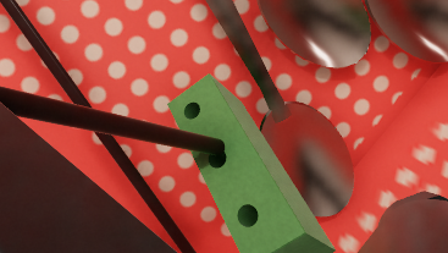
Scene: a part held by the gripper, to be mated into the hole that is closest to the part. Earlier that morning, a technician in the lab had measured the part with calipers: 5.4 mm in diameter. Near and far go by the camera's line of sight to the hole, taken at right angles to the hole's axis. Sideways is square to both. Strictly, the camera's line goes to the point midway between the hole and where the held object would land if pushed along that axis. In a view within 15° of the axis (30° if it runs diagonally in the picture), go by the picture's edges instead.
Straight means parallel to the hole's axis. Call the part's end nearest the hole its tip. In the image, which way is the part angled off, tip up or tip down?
Tip up

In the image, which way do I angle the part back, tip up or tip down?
Tip down

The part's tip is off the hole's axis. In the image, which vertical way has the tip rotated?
Up

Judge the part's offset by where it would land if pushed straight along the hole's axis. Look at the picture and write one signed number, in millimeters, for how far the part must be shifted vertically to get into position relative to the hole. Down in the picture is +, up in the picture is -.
+3.1 mm

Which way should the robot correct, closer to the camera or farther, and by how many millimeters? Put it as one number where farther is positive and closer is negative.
-1.5 mm
